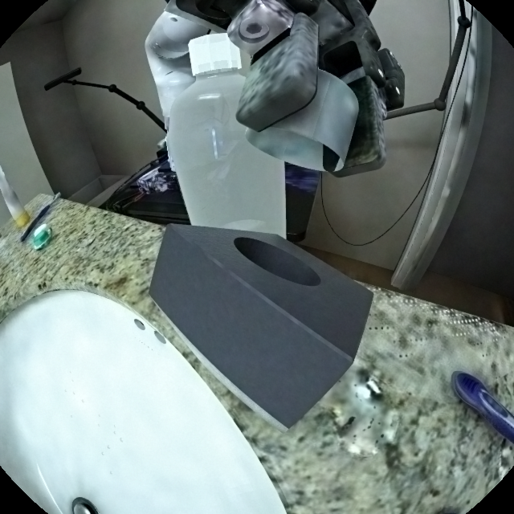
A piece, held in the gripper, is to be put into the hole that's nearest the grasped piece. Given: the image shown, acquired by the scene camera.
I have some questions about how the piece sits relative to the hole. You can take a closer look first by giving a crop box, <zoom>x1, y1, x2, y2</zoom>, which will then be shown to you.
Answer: <zoom>120, 30, 420, 330</zoom>
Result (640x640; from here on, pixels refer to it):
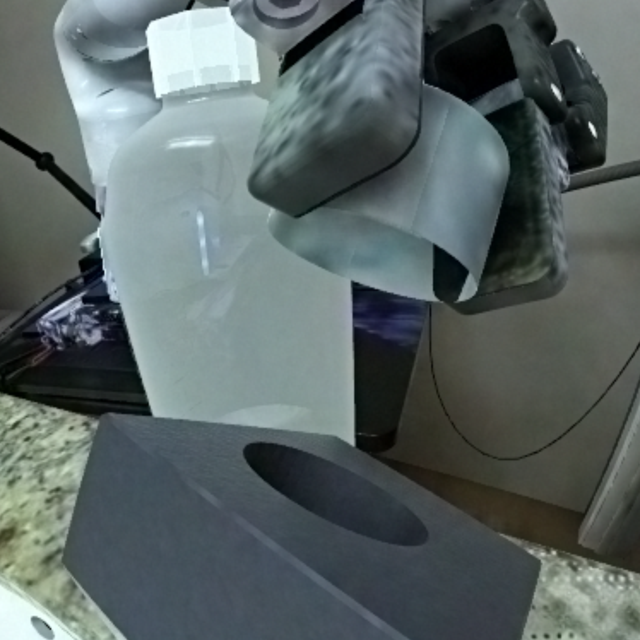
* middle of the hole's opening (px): (338, 489)
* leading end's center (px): (370, 258)
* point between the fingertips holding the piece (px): (425, 247)
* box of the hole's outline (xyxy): [242, 442, 428, 546]
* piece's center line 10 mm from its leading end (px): (390, 199)
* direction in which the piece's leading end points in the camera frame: [-0.32, 0.93, 0.18]
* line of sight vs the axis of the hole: 75 degrees
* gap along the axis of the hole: 34 mm
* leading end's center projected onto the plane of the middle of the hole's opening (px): (273, 470)
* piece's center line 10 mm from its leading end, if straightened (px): (398, 200)
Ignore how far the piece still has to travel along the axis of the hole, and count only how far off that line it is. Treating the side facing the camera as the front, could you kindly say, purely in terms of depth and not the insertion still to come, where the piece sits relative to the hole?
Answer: In front of it
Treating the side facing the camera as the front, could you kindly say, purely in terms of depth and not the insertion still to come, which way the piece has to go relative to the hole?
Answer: Toward the back
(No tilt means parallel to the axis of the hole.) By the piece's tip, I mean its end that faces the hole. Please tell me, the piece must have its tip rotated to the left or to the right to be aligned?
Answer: To the left.
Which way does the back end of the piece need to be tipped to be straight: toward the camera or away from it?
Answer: The back end needs to be tipped toward the camera.
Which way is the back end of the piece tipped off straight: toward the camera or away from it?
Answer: The back end is tipped away from the camera.
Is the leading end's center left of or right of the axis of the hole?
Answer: left
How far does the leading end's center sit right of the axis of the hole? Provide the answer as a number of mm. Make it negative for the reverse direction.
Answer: -10
